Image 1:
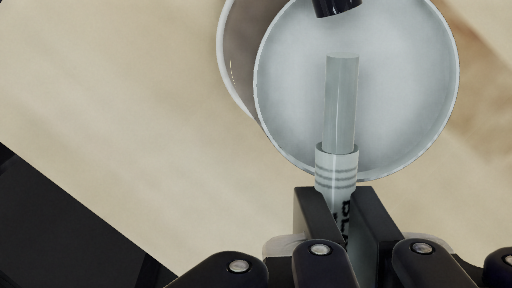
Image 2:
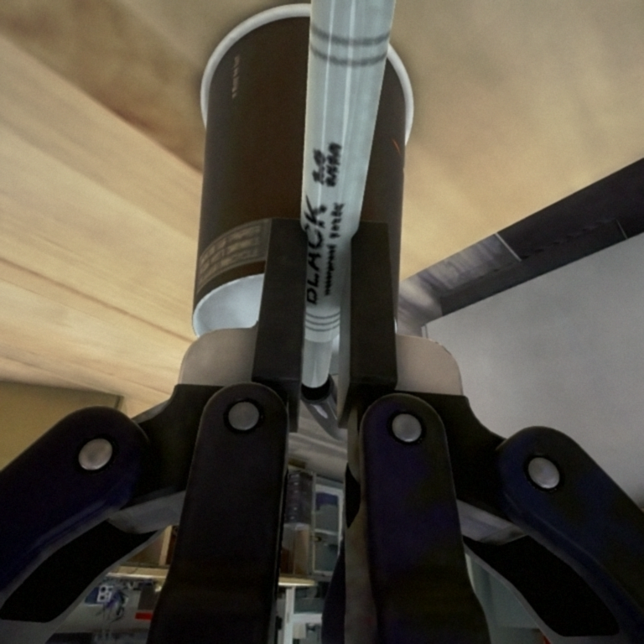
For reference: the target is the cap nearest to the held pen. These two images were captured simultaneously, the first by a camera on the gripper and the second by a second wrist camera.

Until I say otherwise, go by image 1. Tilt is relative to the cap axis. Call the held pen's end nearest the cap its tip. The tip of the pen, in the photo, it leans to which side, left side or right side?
right

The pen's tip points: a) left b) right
b

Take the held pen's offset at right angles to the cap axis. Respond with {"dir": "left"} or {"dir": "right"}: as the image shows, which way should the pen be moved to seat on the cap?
{"dir": "right"}

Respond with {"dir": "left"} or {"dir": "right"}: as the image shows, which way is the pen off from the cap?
{"dir": "left"}

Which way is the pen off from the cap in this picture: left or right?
left

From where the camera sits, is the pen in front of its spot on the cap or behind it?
in front

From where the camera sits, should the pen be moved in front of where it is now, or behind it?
behind
